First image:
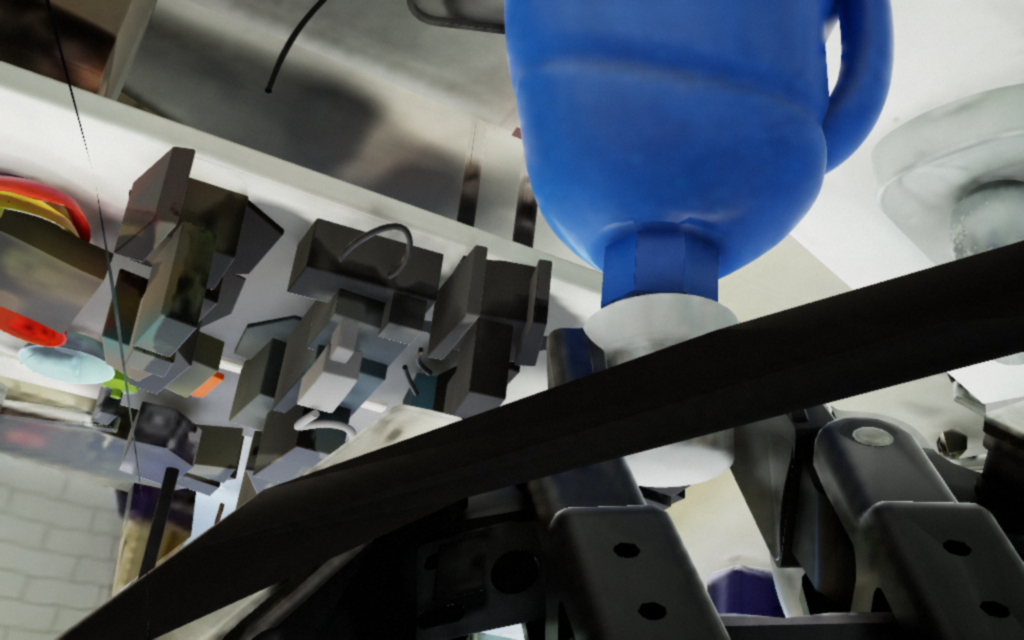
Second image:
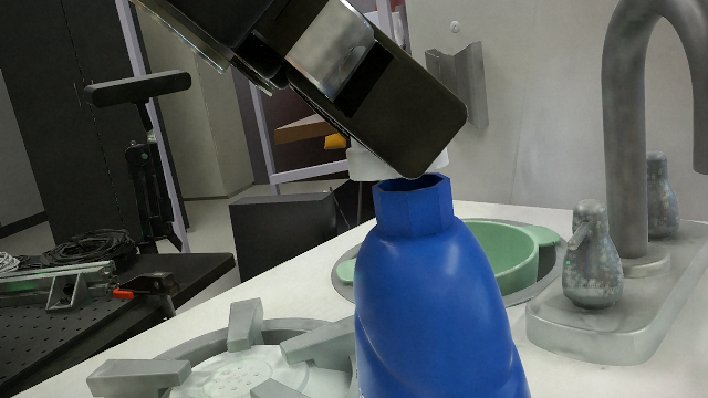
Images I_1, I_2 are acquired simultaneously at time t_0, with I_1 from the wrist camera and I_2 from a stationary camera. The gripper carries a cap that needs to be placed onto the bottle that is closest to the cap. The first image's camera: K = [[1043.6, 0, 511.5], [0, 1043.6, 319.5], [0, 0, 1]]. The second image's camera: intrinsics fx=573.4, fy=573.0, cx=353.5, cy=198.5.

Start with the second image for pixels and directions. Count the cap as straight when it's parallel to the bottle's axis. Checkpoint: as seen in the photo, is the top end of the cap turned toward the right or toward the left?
left
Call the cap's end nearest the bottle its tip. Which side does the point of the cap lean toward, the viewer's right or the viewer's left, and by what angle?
The viewer's right, 2°
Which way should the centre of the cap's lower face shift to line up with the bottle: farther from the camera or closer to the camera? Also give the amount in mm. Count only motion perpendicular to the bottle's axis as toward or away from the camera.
0 mm
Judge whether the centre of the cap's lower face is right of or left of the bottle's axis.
Left
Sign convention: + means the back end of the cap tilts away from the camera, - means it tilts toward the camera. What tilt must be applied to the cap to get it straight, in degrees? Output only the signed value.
-6
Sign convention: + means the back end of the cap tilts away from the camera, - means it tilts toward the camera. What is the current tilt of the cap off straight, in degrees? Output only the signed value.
+6
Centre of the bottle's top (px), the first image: (658, 318)
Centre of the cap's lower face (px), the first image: (659, 329)
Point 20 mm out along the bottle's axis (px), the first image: (654, 432)
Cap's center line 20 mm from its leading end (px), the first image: (670, 446)
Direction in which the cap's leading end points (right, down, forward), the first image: [-0.01, -0.88, 0.47]
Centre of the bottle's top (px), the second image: (410, 182)
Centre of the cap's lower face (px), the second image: (399, 171)
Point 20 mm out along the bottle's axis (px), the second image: (400, 104)
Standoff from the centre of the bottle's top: 3 mm
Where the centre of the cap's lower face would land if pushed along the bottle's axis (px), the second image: (400, 183)
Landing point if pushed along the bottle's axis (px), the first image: (660, 311)
